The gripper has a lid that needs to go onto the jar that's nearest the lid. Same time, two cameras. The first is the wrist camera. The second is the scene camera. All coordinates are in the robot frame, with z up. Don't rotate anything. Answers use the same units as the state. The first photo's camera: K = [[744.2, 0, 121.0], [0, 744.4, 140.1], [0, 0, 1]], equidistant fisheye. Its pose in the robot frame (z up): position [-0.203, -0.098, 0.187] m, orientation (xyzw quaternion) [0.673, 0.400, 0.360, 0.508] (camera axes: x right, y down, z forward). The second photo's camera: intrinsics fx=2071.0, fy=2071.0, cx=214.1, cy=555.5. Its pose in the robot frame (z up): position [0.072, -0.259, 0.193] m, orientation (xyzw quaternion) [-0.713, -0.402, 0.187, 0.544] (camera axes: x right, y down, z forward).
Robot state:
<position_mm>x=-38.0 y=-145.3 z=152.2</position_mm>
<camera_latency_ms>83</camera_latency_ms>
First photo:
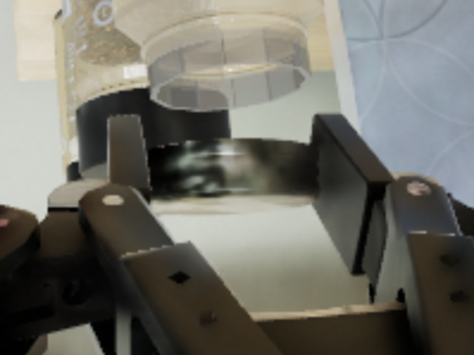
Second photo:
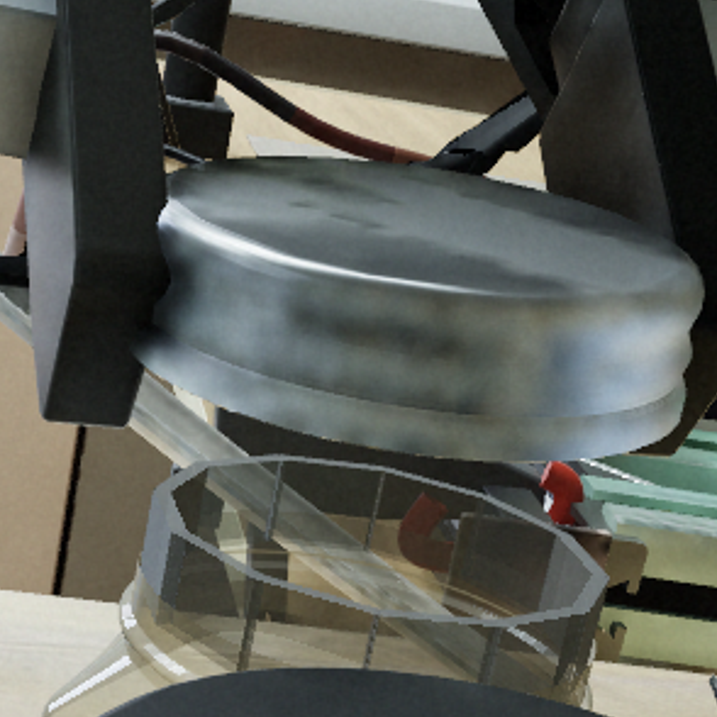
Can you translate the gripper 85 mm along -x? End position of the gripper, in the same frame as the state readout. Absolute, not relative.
x=-123.0 y=-145.3 z=152.2
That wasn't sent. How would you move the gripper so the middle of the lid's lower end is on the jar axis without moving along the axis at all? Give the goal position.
x=-39.8 y=-141.6 z=152.2
